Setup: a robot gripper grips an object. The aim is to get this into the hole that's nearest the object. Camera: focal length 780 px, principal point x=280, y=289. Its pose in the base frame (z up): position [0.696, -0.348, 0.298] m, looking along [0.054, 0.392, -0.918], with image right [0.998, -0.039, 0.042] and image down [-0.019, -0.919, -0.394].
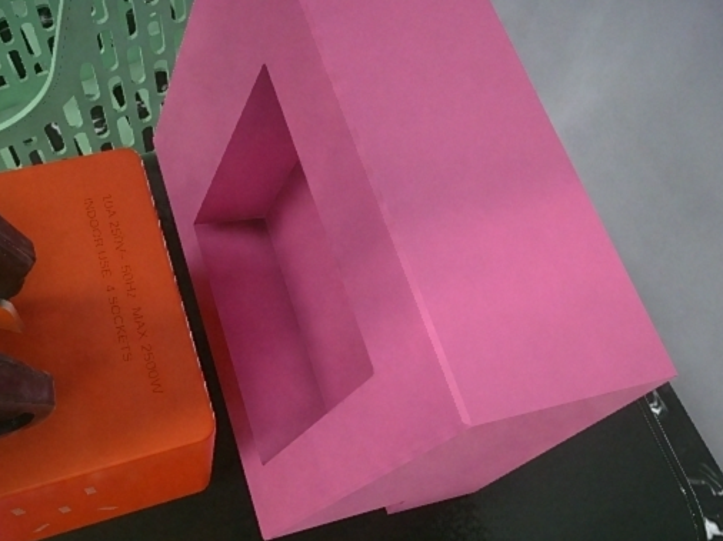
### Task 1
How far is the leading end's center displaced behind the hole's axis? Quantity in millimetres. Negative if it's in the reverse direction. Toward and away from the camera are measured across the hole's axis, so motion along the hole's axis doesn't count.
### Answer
19.8

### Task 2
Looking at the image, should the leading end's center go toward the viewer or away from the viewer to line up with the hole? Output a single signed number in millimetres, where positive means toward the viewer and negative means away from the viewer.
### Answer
19.8
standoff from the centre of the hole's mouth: 12.8 mm
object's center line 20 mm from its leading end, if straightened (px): x=85, y=346
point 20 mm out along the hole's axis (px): x=166, y=295

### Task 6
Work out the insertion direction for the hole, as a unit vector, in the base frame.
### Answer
[0.93, 0.24, -0.28]
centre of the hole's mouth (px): x=263, y=281

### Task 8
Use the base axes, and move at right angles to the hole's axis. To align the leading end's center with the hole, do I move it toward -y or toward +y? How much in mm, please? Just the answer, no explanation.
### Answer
0.9 mm +y

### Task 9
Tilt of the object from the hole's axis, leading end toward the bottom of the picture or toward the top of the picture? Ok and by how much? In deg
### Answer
6 deg up

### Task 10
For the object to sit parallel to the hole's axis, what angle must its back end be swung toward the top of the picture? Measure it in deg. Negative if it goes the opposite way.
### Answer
6
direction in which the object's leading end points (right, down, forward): [0.95, -0.24, 0.20]

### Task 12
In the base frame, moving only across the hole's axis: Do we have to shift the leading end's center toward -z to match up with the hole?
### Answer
no

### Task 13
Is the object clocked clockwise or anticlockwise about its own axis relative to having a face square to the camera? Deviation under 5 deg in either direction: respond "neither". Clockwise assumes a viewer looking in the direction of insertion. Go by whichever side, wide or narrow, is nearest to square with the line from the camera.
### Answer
anticlockwise

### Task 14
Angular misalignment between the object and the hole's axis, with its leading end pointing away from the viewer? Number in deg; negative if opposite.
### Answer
-12
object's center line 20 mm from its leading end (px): x=86, y=355
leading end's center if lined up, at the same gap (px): x=202, y=290

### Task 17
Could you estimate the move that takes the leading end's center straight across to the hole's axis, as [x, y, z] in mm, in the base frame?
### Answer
[6.0, 0.9, 20.3]
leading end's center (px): x=179, y=331
